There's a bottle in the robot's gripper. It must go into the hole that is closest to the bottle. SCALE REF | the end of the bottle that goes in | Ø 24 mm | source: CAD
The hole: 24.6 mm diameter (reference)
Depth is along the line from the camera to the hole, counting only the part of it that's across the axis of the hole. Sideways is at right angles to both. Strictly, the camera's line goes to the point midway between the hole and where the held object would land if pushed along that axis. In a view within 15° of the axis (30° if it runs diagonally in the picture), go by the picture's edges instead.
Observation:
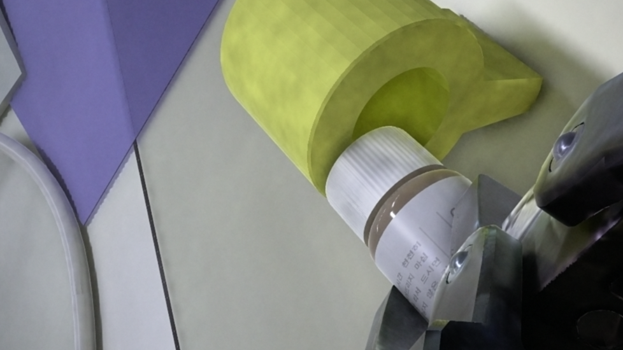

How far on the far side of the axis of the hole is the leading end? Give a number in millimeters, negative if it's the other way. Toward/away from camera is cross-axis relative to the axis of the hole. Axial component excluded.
0
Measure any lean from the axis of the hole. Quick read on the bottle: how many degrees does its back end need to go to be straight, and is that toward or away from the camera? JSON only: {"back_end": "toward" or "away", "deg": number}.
{"back_end": "toward", "deg": 4}
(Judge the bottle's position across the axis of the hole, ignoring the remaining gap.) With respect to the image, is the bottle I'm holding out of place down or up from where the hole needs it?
down
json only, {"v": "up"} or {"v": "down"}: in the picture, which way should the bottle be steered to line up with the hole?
{"v": "up"}
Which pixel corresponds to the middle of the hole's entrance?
(402, 120)
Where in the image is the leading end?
(366, 166)
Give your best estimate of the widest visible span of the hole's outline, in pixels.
122
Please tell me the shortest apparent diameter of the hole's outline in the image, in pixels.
72
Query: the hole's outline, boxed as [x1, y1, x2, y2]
[351, 67, 449, 169]
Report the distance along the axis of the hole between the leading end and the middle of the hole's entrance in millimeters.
2 mm
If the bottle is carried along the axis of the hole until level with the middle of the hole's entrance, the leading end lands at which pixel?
(361, 161)
